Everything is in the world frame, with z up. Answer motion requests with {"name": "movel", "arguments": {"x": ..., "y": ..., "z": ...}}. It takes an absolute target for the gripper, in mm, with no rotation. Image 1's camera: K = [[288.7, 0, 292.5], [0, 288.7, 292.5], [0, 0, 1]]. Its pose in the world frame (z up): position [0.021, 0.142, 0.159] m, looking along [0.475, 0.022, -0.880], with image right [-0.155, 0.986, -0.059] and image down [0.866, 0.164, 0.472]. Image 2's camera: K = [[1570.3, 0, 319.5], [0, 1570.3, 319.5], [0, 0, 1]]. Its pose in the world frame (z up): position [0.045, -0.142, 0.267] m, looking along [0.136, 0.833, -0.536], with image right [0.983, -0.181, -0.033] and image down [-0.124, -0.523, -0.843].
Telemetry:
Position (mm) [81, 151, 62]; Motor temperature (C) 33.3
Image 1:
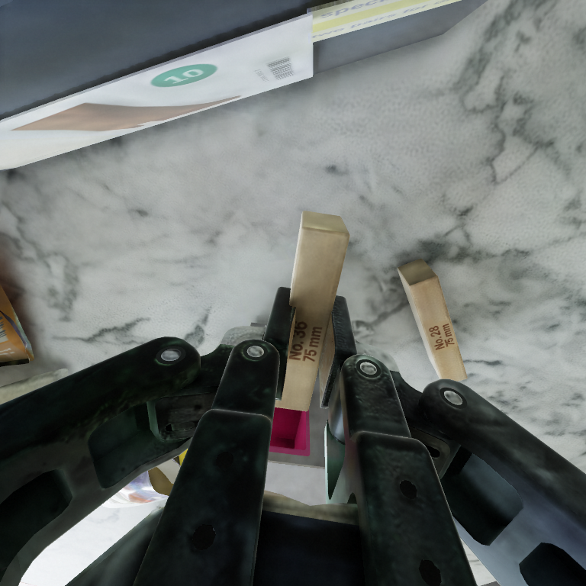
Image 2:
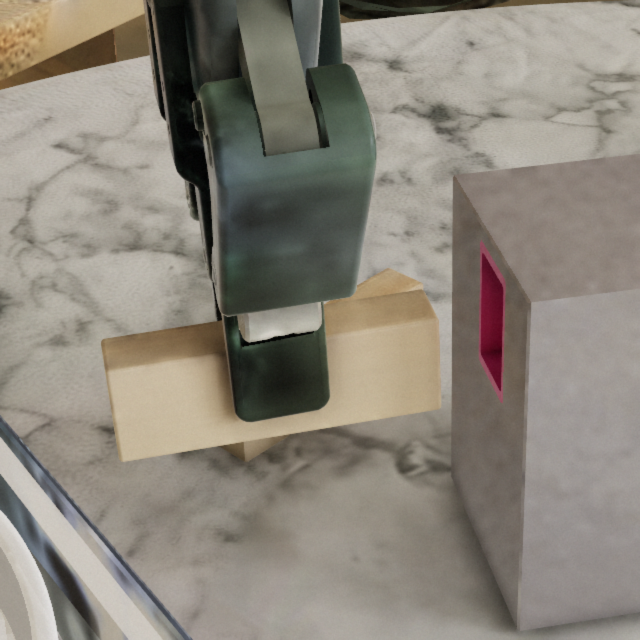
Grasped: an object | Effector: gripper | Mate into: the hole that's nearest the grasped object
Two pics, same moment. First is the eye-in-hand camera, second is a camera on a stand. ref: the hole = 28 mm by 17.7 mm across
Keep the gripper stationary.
{"name": "movel", "arguments": {"x": 81, "y": 151, "z": 62}}
